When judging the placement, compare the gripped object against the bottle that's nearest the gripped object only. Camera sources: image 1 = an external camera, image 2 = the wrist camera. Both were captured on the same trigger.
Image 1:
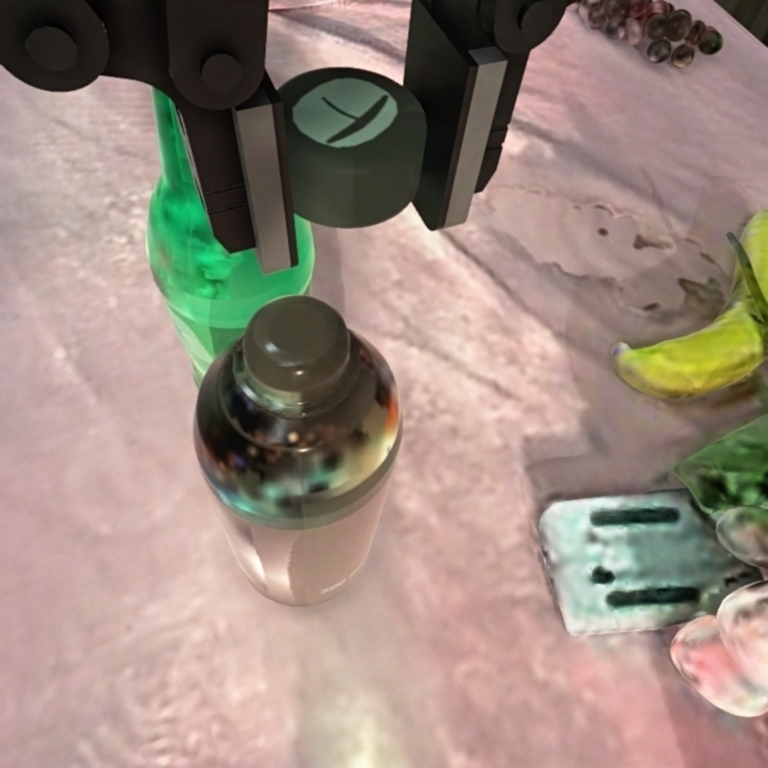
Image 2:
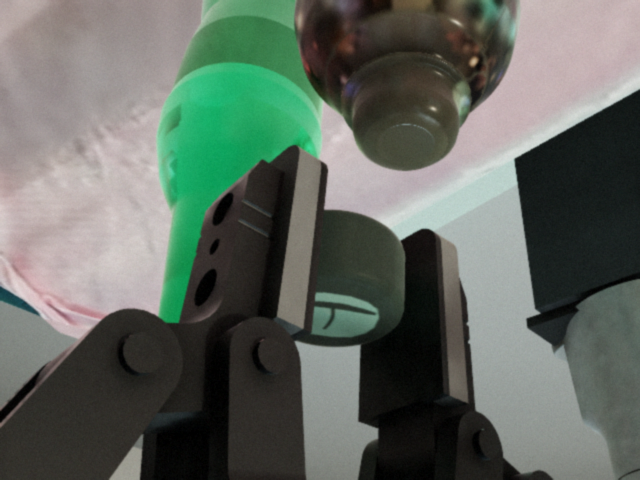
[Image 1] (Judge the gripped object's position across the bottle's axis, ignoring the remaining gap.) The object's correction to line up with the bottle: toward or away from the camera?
Toward

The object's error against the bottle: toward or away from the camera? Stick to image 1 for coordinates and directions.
Away

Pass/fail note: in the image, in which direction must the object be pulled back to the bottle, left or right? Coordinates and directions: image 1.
Left
